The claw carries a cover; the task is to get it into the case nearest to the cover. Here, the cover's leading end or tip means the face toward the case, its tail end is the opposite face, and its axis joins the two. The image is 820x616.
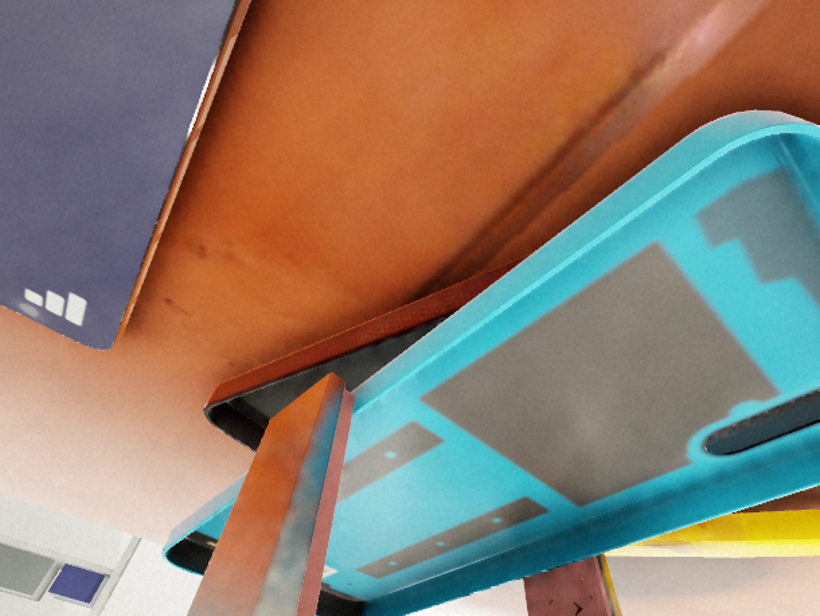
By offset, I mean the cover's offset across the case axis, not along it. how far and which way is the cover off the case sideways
8.2 mm left
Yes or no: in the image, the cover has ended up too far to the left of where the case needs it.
Yes
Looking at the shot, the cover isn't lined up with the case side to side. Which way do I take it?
Right
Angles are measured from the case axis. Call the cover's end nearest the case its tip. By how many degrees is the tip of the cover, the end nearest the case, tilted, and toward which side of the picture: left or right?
8° to the left
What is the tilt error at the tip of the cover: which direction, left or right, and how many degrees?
Left, 8°
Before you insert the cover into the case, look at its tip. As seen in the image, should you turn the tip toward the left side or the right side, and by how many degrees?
The right side, 8 degrees
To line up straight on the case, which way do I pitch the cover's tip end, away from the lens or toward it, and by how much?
Toward the lens, 7°
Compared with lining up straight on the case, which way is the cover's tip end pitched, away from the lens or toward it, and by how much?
Away from the lens, 7°
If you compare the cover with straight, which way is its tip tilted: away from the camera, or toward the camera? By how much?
Away from the camera, 7 degrees
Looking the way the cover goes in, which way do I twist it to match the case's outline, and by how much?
Clockwise, 11°
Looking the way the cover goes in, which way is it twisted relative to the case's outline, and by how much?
Counterclockwise, 11°
